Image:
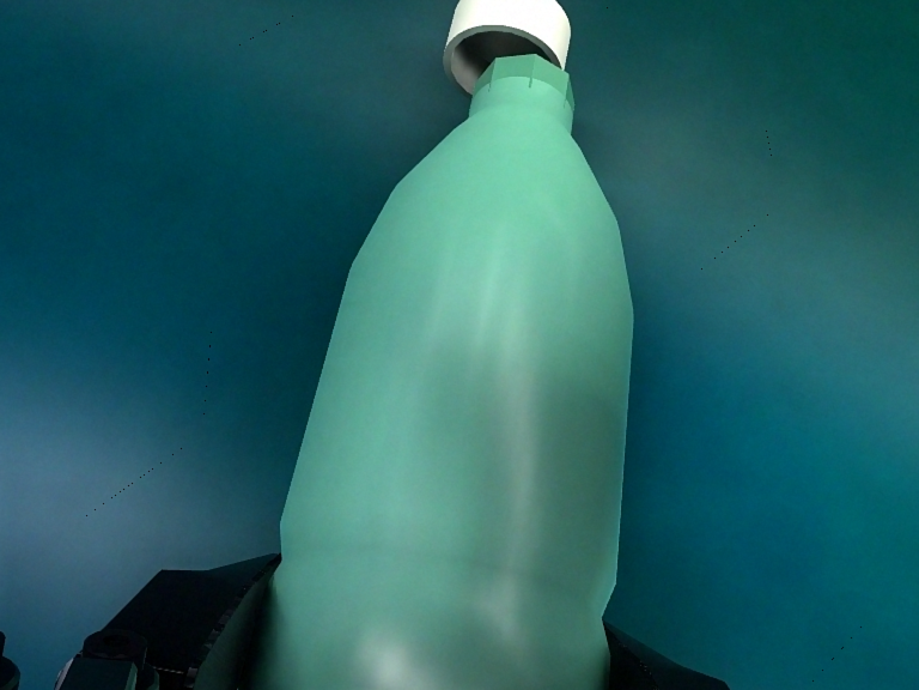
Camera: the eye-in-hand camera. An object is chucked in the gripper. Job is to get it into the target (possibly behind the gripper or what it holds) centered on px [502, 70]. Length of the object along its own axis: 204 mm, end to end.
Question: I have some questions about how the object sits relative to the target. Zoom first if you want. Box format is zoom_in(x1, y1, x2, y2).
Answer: zoom_in(100, 0, 670, 570)
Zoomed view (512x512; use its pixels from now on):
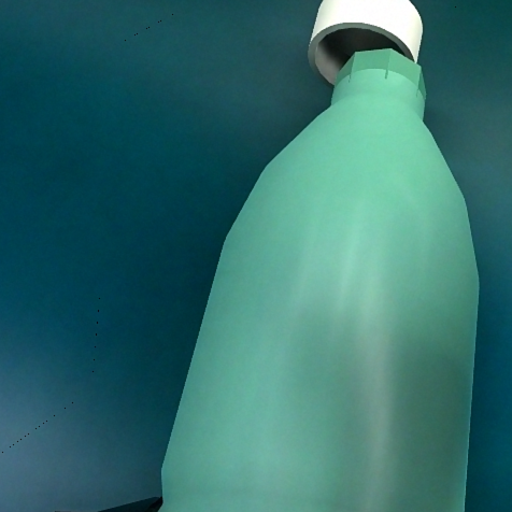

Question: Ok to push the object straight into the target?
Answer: Not yet. Swing the object's tail end 6.6° further from the camera, pivoting on its leading end. Shift the object 0.67 cm to the left. Then slide it straight in.

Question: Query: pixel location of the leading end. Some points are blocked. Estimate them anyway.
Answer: [381, 83]

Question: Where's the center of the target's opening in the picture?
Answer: [361, 63]

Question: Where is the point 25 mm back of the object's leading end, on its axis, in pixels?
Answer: [369, 152]

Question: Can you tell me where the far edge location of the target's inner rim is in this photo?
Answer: [355, 94]

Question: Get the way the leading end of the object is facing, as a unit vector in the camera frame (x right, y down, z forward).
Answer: [0.16, -0.86, 0.48]

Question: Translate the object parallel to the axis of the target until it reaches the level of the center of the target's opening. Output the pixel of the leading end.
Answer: [384, 68]

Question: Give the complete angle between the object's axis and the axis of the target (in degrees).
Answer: 6.8
